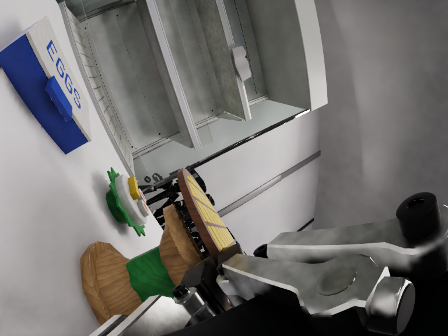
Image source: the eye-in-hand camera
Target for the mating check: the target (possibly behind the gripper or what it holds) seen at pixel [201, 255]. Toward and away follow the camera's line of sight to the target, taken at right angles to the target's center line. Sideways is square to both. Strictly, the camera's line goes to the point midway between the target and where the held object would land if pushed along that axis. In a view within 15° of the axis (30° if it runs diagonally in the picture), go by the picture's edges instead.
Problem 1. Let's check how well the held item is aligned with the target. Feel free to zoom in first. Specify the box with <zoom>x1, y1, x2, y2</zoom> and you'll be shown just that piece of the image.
<zoom>150, 90, 380, 320</zoom>
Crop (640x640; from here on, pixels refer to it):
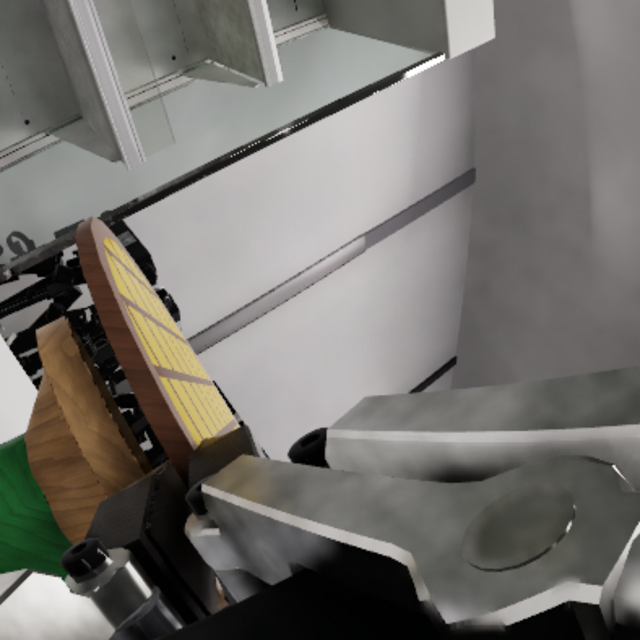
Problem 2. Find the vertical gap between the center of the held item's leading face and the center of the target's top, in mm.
22.1 mm
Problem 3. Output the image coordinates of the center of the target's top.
x=144, y=461
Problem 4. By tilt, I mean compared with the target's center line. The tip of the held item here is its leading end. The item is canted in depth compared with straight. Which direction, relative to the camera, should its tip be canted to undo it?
Toward the camera
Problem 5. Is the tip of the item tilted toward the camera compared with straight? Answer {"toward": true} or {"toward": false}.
{"toward": false}
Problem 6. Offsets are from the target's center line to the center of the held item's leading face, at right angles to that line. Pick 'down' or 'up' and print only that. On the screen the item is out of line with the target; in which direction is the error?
down
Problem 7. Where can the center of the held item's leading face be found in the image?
x=212, y=439
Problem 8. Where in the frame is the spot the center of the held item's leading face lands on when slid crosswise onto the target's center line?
x=208, y=426
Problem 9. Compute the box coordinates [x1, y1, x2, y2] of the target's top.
[65, 317, 228, 600]
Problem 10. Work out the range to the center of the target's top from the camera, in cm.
17.8 cm
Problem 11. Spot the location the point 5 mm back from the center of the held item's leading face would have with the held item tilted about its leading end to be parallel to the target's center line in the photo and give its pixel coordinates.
x=225, y=431
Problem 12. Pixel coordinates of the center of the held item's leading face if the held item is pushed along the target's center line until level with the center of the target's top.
x=152, y=472
